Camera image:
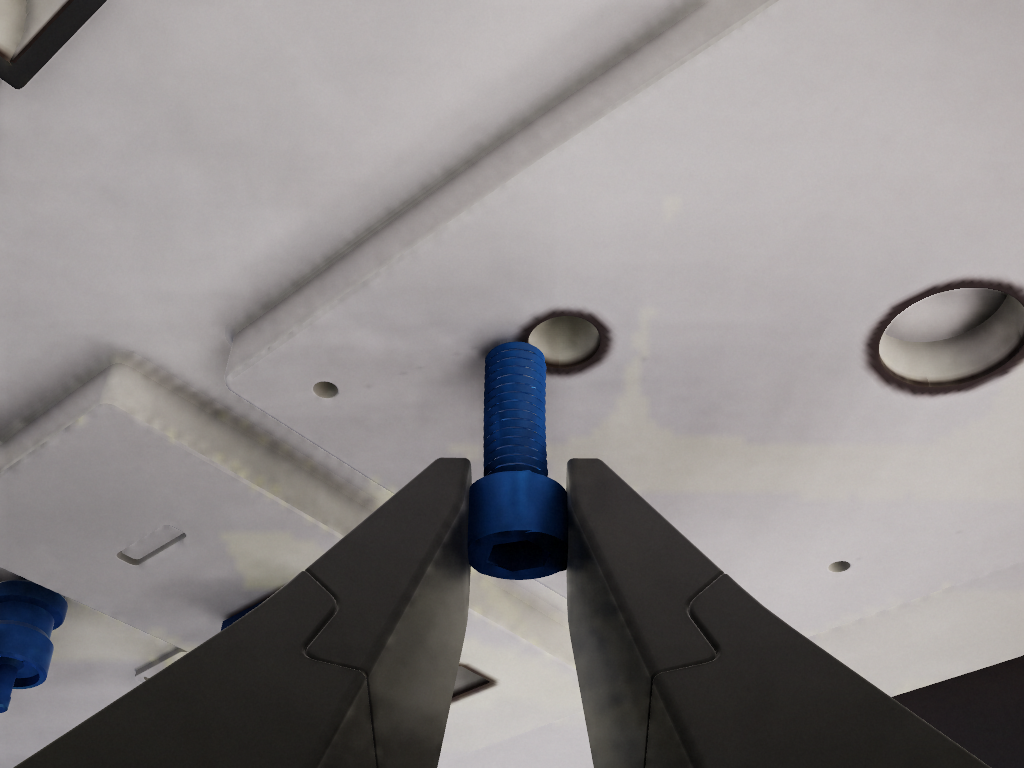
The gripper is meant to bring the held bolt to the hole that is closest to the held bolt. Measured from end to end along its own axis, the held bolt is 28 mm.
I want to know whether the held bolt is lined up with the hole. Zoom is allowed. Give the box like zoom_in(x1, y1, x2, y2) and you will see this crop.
zoom_in(430, 270, 760, 600)
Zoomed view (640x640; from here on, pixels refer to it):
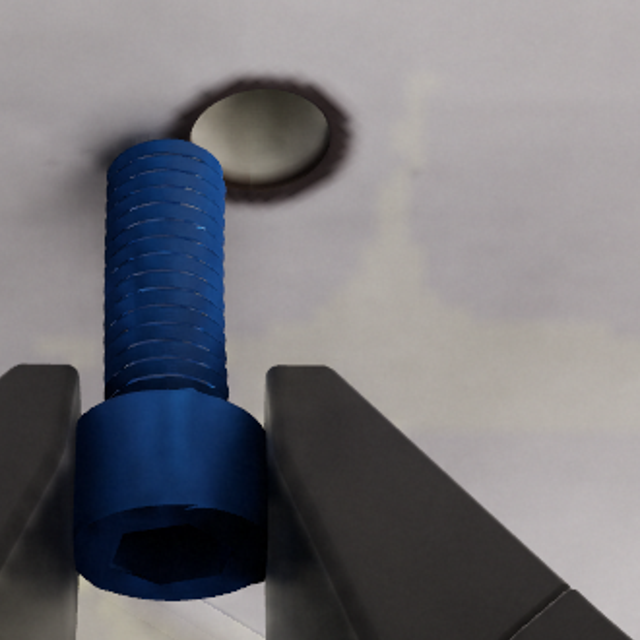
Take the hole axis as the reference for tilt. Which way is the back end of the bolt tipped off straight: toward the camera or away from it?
The back end is tipped away from the camera.
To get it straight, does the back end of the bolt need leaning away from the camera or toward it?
Toward the camera
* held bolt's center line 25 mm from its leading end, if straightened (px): (161, 491)
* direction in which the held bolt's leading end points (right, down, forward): [-0.01, -0.81, 0.58]
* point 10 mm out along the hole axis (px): (262, 259)
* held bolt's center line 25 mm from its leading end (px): (169, 512)
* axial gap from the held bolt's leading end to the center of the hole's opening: 1.2 mm
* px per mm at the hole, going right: 15.3
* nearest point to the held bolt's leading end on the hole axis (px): (259, 155)
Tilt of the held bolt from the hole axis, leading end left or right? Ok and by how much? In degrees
left, 1.0°
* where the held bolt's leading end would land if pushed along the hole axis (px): (166, 162)
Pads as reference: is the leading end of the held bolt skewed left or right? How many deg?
left, 1.2°
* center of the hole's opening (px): (259, 142)
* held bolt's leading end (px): (165, 175)
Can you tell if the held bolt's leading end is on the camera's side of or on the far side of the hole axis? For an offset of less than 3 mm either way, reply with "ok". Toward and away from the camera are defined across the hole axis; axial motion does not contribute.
ok
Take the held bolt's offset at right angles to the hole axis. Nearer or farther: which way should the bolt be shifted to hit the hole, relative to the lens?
Nearer
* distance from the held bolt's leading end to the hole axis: 6.4 mm
